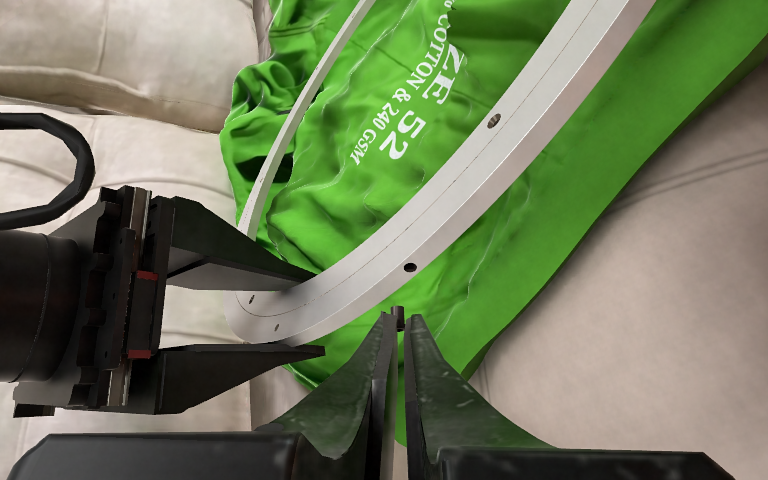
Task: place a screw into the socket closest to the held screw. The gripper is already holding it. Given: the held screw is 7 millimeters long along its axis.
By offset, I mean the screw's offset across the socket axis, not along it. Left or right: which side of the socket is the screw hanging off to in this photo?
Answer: left
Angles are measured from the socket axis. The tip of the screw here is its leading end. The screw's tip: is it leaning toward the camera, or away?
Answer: toward
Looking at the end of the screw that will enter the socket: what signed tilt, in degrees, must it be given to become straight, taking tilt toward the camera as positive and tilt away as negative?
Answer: -22°
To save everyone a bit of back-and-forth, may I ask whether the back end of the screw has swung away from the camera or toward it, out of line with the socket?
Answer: Away
